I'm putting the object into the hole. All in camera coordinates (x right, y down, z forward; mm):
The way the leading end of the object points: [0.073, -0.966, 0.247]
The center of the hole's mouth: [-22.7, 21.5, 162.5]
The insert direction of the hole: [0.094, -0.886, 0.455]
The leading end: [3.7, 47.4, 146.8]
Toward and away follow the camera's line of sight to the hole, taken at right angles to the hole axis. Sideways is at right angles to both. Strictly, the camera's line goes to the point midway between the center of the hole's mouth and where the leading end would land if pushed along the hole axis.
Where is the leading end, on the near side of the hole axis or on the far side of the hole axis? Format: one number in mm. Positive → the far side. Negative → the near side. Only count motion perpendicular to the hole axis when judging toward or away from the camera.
-5
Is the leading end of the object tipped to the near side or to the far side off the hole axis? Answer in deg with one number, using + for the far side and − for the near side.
-13
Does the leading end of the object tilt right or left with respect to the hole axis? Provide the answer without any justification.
left
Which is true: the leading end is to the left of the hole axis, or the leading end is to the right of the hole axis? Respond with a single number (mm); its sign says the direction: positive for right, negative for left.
+29
